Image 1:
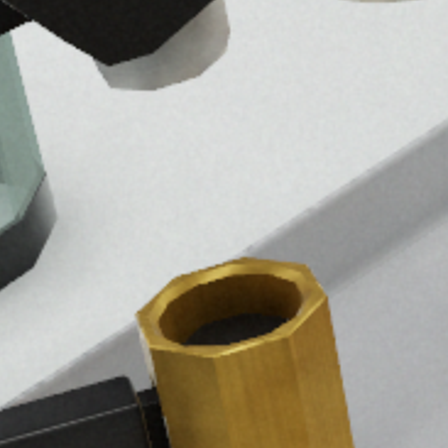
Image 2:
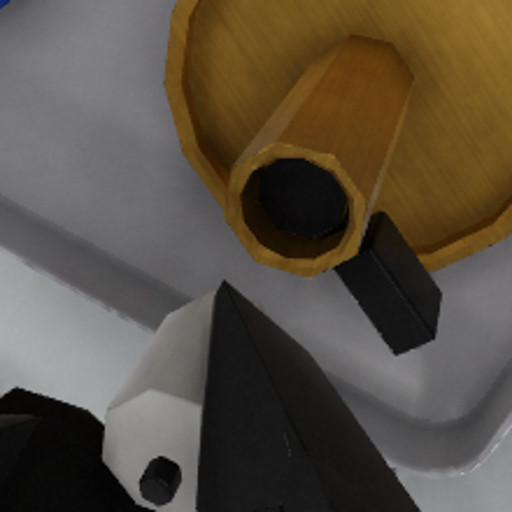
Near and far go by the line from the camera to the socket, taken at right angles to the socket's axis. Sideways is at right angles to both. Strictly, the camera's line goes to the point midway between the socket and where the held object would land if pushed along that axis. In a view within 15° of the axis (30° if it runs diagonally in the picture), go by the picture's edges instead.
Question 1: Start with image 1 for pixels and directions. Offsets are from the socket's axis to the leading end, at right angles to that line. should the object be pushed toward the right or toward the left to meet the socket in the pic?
toward the right
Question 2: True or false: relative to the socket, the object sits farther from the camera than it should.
True
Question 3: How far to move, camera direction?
1.2 mm toward the camera.
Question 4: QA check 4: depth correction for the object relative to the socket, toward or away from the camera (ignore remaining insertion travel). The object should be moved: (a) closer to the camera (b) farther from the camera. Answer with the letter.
a
